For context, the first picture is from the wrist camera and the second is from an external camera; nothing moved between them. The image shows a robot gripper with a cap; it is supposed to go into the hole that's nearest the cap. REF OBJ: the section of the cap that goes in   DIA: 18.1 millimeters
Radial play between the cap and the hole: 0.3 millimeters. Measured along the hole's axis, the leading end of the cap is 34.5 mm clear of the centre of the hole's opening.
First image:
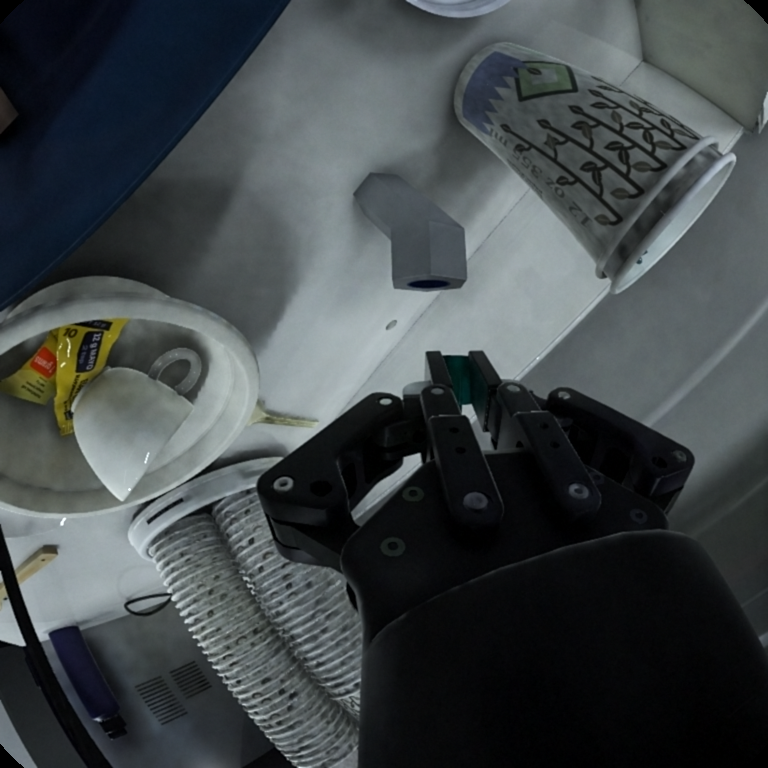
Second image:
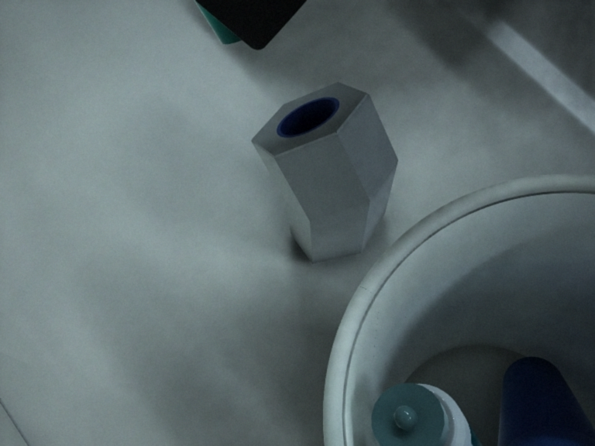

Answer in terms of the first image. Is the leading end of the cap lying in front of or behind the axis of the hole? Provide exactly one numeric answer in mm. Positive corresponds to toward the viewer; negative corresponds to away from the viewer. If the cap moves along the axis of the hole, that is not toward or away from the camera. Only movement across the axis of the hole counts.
-2.1
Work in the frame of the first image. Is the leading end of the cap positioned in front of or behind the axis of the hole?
Behind
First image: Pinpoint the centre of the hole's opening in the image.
(428, 284)
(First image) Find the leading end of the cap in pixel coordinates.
(454, 355)
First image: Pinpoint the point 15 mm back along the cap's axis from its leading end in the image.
(453, 387)
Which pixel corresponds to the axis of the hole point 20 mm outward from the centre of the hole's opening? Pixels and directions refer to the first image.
(429, 325)
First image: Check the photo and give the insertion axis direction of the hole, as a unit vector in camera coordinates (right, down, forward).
[-0.02, -1.00, -0.06]
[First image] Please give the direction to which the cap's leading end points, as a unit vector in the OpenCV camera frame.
[0.01, -1.00, -0.04]
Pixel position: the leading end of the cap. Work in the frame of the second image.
(246, 30)
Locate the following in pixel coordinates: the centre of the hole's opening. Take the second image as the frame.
(307, 116)
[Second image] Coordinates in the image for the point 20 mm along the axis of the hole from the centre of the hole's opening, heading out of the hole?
(278, 59)
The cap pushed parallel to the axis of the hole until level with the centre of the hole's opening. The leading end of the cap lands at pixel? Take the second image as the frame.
(302, 136)
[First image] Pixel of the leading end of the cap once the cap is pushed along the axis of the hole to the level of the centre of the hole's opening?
(452, 284)
